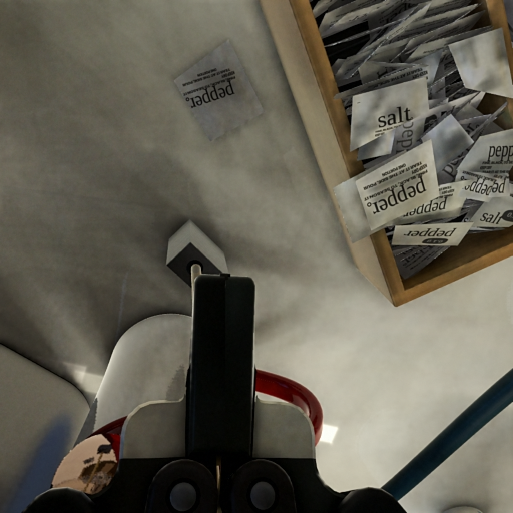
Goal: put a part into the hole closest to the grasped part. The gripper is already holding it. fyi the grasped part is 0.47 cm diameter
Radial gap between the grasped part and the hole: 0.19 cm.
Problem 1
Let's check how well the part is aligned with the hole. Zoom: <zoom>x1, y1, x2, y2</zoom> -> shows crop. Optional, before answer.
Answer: <zoom>160, 230, 260, 330</zoom>
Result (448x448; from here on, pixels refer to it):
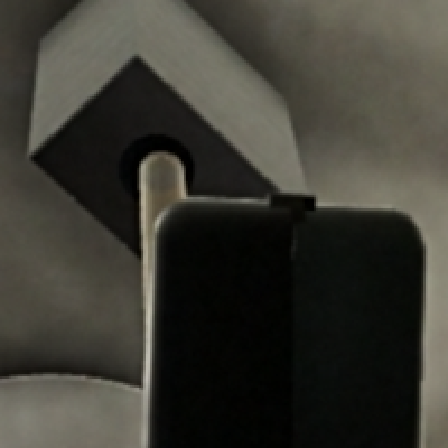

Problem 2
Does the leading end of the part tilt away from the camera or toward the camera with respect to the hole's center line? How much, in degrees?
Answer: toward, 1 degree

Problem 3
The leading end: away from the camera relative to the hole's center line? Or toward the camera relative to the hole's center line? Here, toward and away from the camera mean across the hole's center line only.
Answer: toward
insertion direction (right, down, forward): [-0.14, -0.32, 0.94]

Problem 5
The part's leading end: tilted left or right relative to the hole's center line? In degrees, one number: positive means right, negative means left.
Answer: 0
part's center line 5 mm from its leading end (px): (162, 185)
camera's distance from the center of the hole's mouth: 25.2 cm
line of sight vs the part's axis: 20 degrees
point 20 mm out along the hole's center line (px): (160, 233)
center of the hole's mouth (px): (156, 170)
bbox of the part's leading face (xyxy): [140, 149, 182, 189]
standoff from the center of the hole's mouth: 5.1 mm
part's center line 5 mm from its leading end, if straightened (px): (162, 184)
